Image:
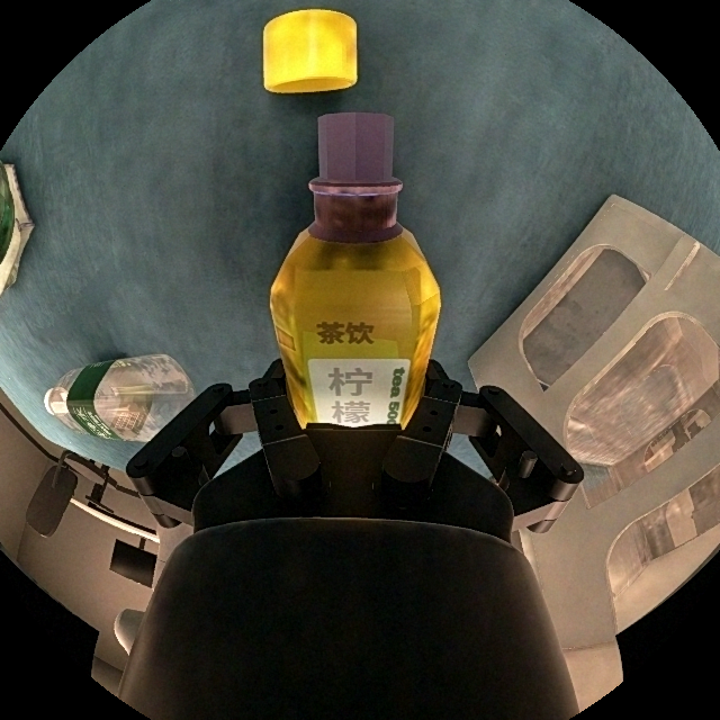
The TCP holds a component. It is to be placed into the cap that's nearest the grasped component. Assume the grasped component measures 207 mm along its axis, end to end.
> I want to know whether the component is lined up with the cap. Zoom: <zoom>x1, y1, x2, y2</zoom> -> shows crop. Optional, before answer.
<zoom>200, 0, 530, 330</zoom>
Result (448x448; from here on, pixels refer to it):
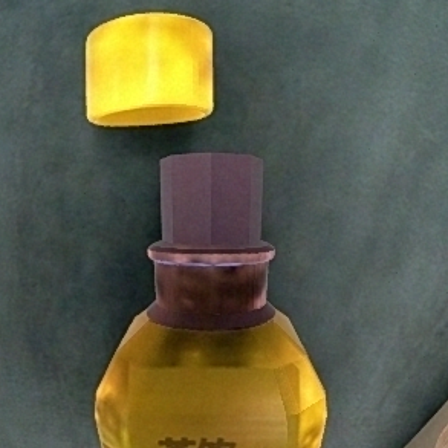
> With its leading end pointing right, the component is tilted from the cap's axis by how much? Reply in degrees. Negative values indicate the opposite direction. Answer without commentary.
0
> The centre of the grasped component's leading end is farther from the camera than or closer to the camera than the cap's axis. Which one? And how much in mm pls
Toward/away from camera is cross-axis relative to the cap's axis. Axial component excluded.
Closer, 2.6 mm
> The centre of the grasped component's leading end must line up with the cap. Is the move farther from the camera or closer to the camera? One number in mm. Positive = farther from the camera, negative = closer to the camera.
2.6
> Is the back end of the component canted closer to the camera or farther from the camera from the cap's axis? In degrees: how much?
Closer, 1°
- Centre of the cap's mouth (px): [149, 116]
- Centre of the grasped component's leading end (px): [211, 157]
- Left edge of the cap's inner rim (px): [96, 123]
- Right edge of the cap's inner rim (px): [204, 114]
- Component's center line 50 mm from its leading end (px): [211, 339]
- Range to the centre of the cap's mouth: 10.8 cm
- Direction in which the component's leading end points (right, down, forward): [0.01, -0.73, -0.69]
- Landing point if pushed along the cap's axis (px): [211, 113]
